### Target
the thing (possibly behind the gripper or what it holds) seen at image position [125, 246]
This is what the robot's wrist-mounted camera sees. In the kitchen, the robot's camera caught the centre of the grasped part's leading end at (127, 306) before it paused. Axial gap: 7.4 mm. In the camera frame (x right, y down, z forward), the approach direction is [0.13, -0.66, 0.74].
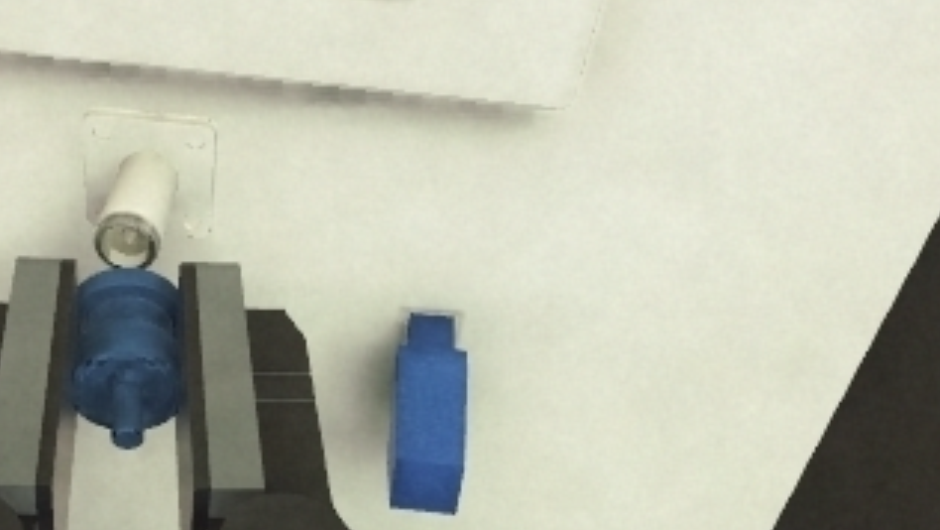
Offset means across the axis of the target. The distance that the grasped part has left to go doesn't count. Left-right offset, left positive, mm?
-2.3 mm

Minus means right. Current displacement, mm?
-2.3 mm

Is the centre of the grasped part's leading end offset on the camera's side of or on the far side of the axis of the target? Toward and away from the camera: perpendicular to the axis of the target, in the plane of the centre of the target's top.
Far side

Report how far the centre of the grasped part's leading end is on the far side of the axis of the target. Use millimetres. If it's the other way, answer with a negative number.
3.0

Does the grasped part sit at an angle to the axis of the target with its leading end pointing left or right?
Left

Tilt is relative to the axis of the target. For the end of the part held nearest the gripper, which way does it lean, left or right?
right
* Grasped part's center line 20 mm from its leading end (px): (126, 428)
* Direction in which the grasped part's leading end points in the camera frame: [-0.03, -0.72, 0.70]
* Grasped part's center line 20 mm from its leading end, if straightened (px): (95, 419)
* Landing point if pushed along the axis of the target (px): (138, 269)
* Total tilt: 10°
